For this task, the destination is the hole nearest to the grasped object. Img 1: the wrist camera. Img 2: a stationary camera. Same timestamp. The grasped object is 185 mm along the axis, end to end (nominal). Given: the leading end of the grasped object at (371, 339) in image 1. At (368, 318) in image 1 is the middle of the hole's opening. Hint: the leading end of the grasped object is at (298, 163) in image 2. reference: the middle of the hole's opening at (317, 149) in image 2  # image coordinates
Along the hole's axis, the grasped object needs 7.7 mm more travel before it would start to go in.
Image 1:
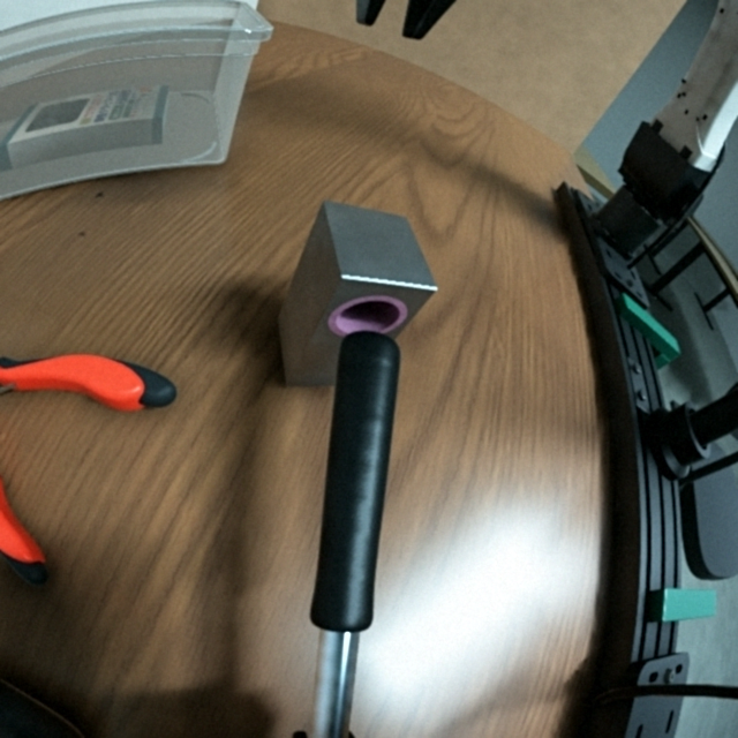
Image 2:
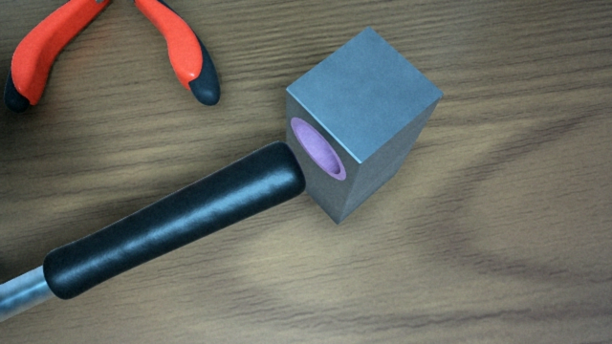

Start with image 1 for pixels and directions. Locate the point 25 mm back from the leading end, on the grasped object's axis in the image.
(363, 415)

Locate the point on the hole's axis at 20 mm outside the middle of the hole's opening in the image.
(383, 373)

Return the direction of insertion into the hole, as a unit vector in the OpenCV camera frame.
[-0.22, -0.88, 0.43]

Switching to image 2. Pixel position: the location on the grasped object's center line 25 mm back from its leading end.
(227, 196)

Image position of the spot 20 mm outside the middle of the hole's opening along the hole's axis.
(270, 187)

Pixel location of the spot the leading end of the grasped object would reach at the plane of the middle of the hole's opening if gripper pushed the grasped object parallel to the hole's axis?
(316, 148)

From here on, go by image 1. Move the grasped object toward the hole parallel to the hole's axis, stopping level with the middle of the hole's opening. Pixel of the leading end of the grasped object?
(366, 319)

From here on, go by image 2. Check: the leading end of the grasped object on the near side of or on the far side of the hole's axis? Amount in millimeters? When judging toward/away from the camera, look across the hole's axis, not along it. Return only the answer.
far side, 1 mm

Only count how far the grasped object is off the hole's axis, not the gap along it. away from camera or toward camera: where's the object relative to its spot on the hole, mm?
away from camera, 1 mm

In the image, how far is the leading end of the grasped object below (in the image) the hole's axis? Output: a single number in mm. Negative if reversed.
0

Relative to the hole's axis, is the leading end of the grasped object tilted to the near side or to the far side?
near side

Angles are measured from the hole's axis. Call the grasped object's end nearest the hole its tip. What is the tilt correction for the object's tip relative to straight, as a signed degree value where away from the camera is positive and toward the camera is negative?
+12°

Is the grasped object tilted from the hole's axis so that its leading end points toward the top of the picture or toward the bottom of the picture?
down

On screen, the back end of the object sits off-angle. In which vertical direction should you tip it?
Down

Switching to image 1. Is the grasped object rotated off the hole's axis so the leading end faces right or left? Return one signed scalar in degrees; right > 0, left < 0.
18

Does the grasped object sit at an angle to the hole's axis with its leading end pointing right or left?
right
